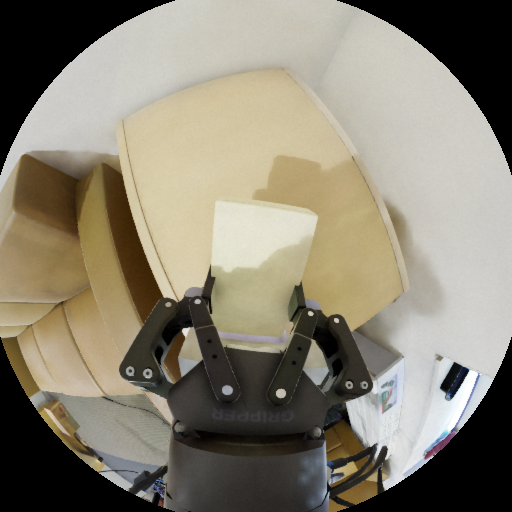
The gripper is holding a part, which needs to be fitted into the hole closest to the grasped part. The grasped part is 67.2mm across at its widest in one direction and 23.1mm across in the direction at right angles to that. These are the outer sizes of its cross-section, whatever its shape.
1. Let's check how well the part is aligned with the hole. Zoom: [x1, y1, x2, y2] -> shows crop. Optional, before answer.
[130, 140, 370, 380]
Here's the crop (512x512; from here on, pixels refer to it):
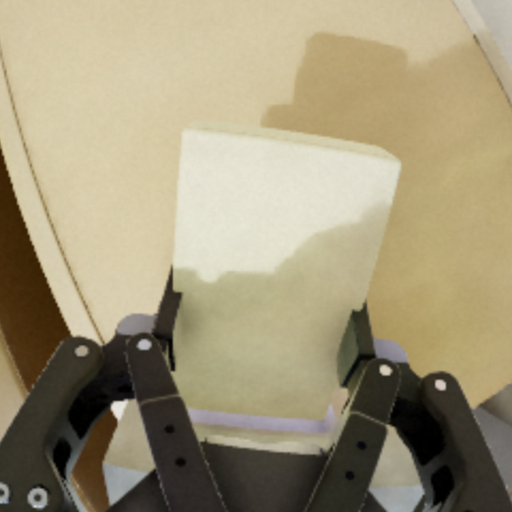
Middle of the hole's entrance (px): (257, 408)
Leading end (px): (249, 398)
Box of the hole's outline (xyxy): [174, 380, 339, 433]
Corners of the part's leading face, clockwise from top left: (179, 372), (319, 386), (324, 422), (171, 407)
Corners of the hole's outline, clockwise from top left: (183, 380), (329, 395), (339, 433), (174, 418)
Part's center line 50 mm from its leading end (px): (264, 307)
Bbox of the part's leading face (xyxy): [171, 372, 324, 422]
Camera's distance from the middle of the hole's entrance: 18.6 cm
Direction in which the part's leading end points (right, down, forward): [-0.14, 0.90, 0.41]
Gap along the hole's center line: 5 mm
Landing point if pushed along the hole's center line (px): (247, 407)

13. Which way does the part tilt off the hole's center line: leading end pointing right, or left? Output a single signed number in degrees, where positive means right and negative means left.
-1

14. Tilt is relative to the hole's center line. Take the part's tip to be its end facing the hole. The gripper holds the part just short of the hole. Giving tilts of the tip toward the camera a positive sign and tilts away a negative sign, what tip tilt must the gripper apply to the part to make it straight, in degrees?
+8°
